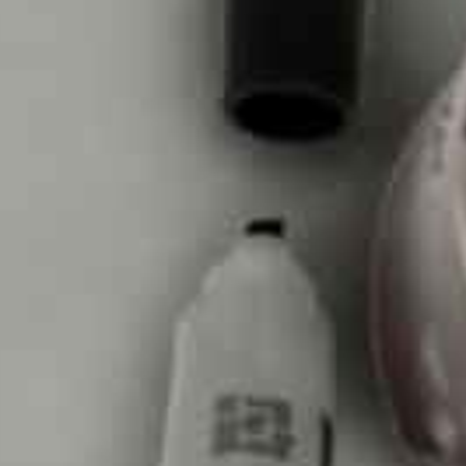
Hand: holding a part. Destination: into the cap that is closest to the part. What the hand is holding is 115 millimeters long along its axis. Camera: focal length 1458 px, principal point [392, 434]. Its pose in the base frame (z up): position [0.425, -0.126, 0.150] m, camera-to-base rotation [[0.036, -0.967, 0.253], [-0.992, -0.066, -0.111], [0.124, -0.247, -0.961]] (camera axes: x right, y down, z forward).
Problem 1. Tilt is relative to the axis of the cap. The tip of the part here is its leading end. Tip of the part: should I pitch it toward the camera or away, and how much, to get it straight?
Toward, 29°
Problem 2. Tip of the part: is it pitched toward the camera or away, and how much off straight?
Away, 29°
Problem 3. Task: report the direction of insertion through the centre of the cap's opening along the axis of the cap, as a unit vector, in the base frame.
[1.00, 0.00, 0.00]
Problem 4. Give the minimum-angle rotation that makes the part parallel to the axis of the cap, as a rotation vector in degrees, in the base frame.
[0, -29, 0]
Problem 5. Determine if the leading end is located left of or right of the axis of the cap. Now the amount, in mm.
Left, 1.7 mm
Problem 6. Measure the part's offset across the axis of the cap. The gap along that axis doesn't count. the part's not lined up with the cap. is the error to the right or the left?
to the left
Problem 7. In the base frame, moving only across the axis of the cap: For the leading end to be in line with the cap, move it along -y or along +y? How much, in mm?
-y, 1.7 mm
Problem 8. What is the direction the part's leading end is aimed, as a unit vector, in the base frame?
[0.88, -0.01, -0.48]
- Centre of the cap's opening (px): [289, 114]
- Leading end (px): [268, 224]
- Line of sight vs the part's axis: 39°
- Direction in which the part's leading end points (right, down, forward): [-0.02, -0.73, 0.68]
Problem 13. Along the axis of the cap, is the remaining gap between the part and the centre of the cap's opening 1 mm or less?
No
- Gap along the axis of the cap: 13.9 mm
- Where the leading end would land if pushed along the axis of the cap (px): [275, 114]
